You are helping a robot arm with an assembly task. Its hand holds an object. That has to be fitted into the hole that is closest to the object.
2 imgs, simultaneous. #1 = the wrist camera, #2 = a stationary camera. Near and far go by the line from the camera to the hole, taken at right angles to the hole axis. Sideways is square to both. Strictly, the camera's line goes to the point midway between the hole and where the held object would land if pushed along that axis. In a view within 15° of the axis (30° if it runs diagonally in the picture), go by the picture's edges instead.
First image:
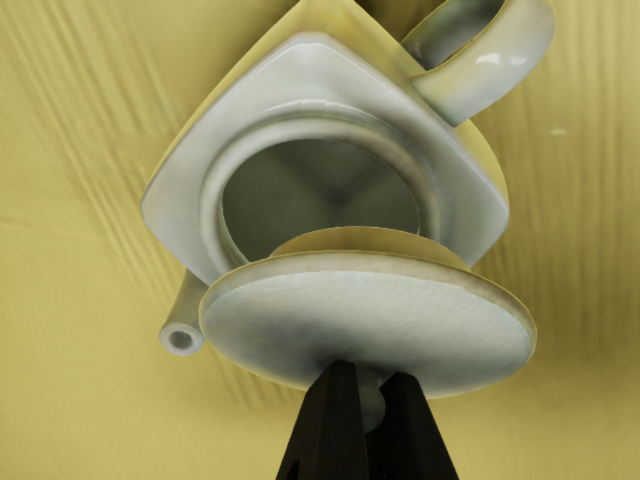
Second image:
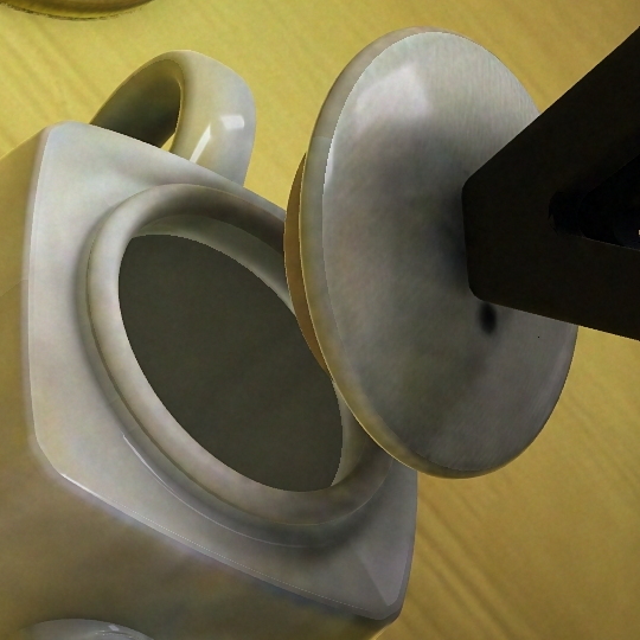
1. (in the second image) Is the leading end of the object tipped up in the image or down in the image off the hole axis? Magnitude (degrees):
25° up
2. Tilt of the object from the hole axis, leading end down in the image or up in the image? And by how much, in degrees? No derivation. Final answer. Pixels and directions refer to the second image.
25° up
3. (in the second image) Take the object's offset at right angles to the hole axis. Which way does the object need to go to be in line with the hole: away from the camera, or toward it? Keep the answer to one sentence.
It needs to go toward the camera.
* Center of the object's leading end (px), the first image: (367, 280)
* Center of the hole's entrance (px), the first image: (316, 234)
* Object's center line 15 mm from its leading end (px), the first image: (362, 360)
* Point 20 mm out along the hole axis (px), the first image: (305, 298)
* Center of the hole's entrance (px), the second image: (252, 344)
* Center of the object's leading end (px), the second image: (372, 260)
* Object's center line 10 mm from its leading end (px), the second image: (438, 252)
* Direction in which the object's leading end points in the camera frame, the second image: [-0.74, 0.11, 0.66]
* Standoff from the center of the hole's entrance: 14.8 mm
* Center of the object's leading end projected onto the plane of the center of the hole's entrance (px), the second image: (297, 318)
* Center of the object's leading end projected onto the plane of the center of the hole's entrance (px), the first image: (369, 234)
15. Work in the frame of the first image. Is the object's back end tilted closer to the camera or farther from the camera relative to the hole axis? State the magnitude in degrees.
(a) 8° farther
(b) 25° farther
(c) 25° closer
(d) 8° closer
b
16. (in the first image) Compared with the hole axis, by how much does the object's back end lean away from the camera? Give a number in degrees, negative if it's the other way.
25
